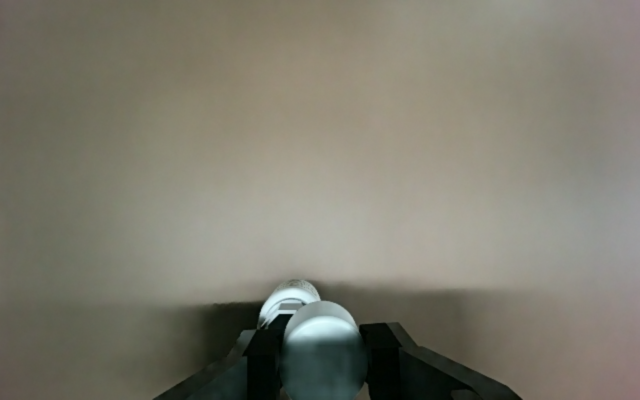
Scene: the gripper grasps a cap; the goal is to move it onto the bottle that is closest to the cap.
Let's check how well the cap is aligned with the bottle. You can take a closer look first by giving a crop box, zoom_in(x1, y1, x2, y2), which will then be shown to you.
zoom_in(240, 210, 430, 400)
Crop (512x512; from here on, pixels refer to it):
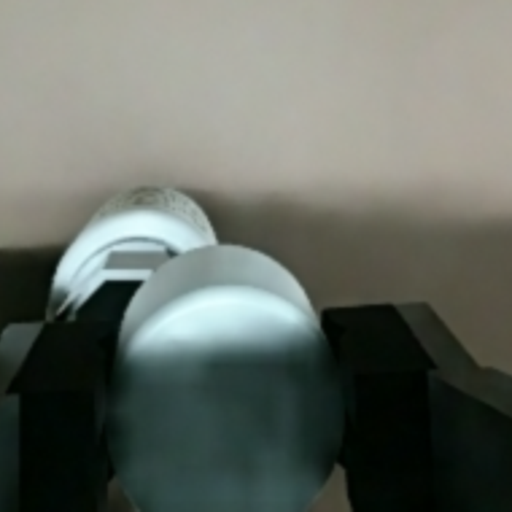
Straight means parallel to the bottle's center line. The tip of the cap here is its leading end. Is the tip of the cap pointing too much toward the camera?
Yes
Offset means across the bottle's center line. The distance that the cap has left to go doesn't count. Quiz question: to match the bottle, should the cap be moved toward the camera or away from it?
Away from it
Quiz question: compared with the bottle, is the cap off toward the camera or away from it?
Toward it
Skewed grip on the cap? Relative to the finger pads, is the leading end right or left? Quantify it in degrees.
left, 2 degrees
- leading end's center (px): [219, 348]
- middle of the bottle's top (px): [128, 352]
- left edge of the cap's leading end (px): [117, 348]
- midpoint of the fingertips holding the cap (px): [221, 359]
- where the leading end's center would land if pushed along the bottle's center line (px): [218, 339]
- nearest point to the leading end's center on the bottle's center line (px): [126, 361]
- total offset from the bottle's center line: 13.5 mm
